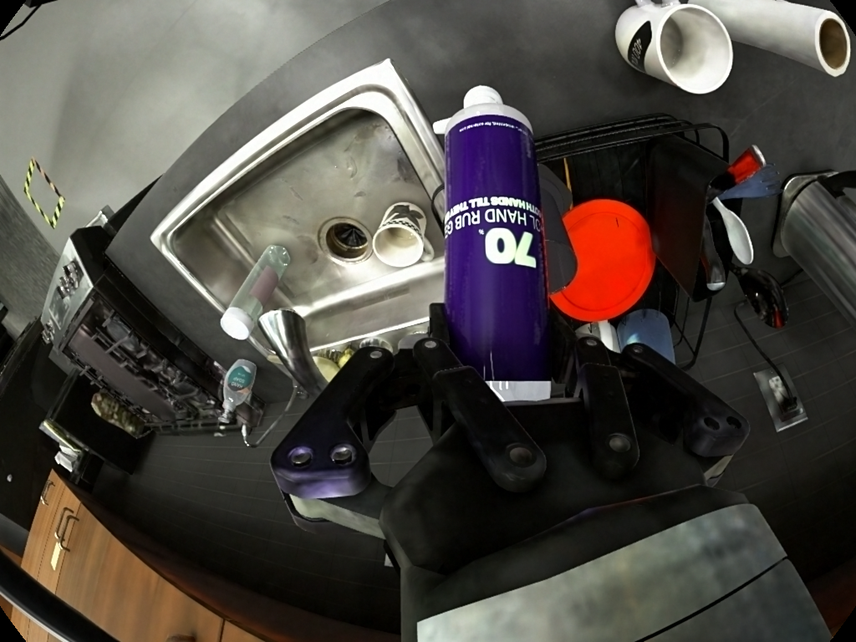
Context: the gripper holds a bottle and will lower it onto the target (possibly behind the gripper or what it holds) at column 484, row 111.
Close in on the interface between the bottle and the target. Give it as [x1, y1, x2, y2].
[380, 40, 590, 250]
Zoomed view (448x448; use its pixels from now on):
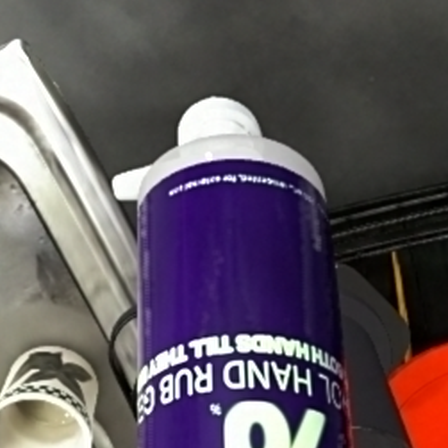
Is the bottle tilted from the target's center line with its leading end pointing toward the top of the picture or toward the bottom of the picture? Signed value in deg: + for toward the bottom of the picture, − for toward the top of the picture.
-33
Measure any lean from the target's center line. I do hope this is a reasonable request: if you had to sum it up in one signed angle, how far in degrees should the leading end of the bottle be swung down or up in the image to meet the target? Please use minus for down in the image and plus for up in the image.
-33°
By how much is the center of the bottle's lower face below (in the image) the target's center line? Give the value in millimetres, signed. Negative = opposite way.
0.5
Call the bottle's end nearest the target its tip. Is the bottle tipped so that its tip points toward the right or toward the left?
Its tip points toward the left.
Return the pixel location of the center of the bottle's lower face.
(230, 188)
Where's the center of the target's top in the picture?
(222, 151)
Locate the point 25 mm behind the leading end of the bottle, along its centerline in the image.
(236, 265)
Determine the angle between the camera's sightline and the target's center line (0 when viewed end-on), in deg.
13
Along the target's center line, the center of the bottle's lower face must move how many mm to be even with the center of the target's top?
Can't tell exactly when looking along the axis: roughly 27 to 52 mm. A side view would help.
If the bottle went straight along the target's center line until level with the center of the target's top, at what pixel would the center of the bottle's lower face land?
(223, 153)
